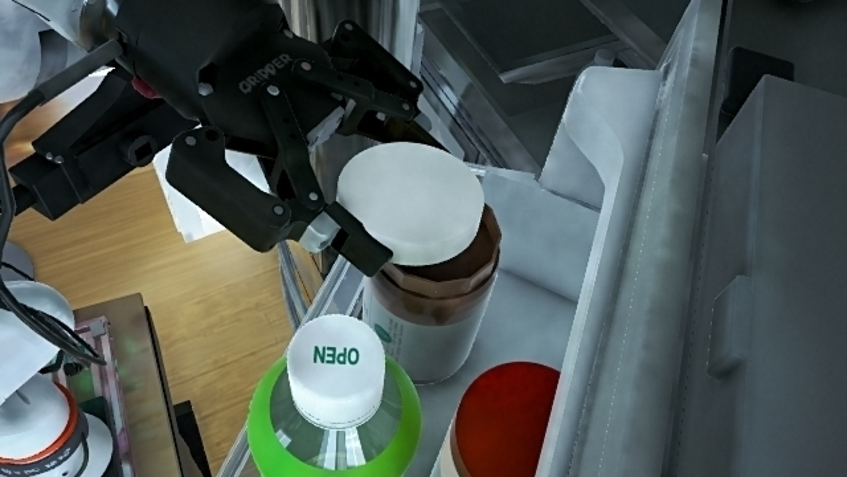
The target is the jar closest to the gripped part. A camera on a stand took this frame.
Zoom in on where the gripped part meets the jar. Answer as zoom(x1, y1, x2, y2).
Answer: zoom(240, 40, 580, 380)
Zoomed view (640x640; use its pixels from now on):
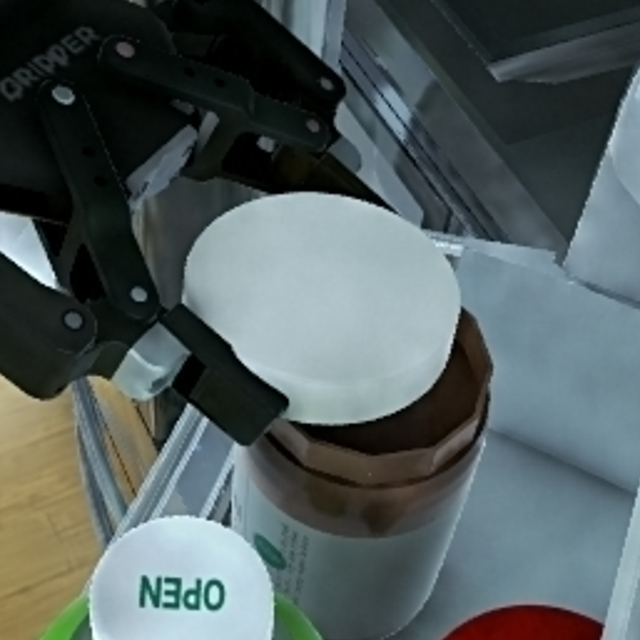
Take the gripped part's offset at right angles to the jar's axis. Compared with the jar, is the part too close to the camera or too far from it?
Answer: Too far
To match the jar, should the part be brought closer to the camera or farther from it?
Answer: Closer
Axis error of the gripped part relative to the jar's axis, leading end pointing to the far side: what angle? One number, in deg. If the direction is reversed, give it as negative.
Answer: -7
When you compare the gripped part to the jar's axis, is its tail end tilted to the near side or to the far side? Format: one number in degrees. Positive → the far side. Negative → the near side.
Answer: 7
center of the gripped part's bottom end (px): (317, 321)
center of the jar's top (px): (373, 357)
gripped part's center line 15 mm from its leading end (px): (324, 281)
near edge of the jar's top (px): (358, 458)
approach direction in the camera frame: [-0.10, 0.58, 0.81]
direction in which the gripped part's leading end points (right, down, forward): [-0.13, 0.67, 0.73]
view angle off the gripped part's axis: 45°
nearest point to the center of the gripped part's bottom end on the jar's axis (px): (376, 342)
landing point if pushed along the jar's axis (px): (315, 336)
